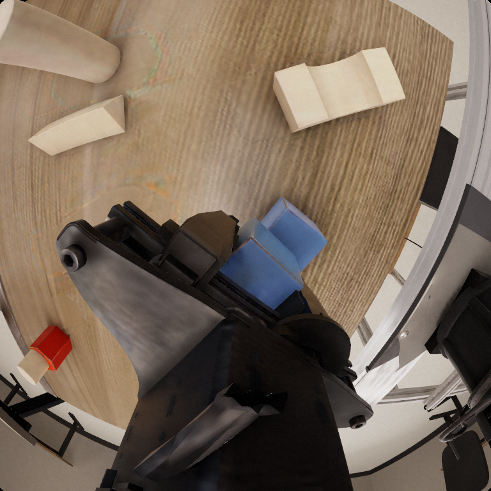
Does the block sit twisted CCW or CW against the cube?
It sits twisted 7° CW.
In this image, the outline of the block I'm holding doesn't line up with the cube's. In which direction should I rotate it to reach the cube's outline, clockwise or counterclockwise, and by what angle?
Counterclockwise, 7°.
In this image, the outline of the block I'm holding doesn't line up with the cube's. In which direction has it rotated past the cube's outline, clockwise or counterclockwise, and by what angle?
Clockwise, 7°.
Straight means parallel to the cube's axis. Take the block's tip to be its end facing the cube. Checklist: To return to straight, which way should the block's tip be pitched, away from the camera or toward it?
The tip should be pitched 2° toward the camera.
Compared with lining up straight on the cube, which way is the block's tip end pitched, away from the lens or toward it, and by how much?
Away from the lens, 2°
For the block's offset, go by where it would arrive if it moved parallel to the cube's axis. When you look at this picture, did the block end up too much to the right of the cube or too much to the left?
left
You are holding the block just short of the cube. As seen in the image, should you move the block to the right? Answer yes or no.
Yes
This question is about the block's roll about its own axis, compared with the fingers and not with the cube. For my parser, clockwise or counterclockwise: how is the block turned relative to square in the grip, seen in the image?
clockwise
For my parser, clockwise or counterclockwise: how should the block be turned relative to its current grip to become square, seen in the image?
counterclockwise
